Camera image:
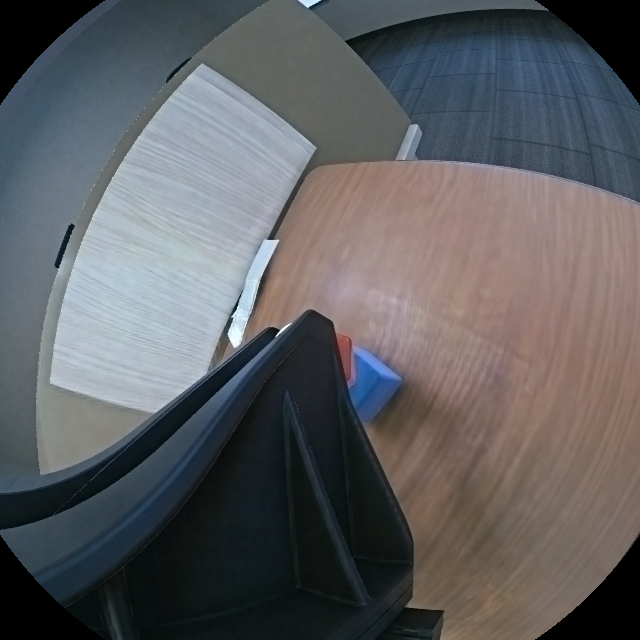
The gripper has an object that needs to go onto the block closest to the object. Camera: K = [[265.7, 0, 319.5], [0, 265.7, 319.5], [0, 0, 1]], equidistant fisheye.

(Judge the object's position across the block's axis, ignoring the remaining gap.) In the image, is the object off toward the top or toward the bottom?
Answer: Top

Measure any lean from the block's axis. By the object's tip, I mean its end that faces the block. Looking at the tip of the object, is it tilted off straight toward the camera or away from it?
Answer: Toward

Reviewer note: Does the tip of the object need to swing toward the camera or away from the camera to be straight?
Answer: The tip needs to swing 4.3° away from the camera.

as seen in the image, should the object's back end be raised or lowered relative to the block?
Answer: it should be lowered.

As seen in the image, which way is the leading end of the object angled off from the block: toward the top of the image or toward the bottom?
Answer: bottom

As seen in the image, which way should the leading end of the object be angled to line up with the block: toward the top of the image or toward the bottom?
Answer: top

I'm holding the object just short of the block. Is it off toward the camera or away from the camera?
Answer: It's off toward the camera.
